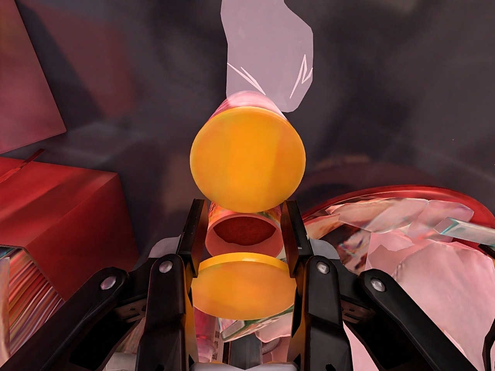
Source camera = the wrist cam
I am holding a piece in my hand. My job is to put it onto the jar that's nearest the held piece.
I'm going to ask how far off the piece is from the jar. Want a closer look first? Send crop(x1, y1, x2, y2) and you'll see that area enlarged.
crop(180, 190, 350, 360)
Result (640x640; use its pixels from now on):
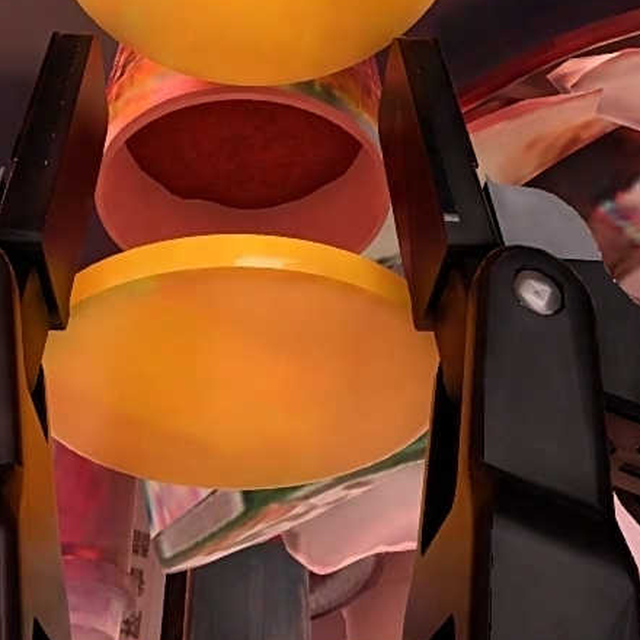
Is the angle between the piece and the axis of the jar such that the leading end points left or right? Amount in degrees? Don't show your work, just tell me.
Left, 1 deg
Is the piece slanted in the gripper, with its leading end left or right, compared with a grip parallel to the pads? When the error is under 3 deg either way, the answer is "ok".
ok
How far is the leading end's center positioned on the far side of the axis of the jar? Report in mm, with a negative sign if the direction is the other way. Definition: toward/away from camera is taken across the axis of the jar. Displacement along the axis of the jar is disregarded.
-4.9
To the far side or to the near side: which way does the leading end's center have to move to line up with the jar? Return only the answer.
Far side
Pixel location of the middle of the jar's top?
(242, 204)
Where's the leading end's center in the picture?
(237, 367)
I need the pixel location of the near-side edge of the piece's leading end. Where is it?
(240, 234)
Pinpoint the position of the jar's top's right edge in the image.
(391, 207)
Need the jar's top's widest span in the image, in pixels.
298 px
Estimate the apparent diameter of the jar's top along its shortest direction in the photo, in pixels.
199 px
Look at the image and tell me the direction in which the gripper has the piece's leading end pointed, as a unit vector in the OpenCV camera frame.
[-0.01, -0.54, 0.84]
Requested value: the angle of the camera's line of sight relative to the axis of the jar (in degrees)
51 deg
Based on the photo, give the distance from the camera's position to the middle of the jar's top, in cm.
14.8 cm
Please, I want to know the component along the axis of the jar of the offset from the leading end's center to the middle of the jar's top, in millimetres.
35.9 mm
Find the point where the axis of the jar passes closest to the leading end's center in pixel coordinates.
(239, 383)
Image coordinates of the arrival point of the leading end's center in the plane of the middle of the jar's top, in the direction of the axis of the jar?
(241, 188)
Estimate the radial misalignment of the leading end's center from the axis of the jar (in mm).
4.9 mm
